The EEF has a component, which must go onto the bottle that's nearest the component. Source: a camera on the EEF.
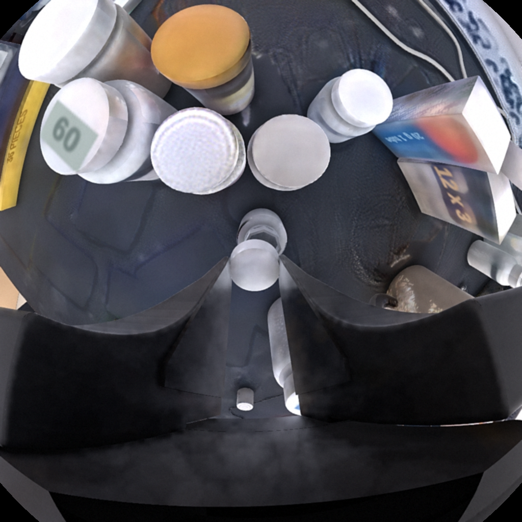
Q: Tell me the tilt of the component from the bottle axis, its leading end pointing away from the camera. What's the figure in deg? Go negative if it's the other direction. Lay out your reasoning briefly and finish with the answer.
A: If it were straight, the component would be seen about 23° from end-on
It's seen about 31° from end-on
Its back end leans 31 - 23 = 8° further from the camera, so its leading end points nearer to the camera
Answer: -8

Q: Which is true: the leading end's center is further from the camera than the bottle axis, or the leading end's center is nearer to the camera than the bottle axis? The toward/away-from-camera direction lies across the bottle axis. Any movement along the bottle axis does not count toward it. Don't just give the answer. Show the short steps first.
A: Leading end at (254, 260), bottle at (262, 247)
Gap along the axis ≈ 6.9 mm
Pushed straight on, it lands at (254, 255)
Its miss has a component of 7.7 px further from the camera
Scale that way ≈ 1.62 px/mm
Offset = 7.7 / 1.62 = 4.8 mm
Answer: further
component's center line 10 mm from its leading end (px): (254, 270)
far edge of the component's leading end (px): (255, 280)
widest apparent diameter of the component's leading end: 48 px
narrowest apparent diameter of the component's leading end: 42 px
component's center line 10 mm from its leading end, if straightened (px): (254, 267)
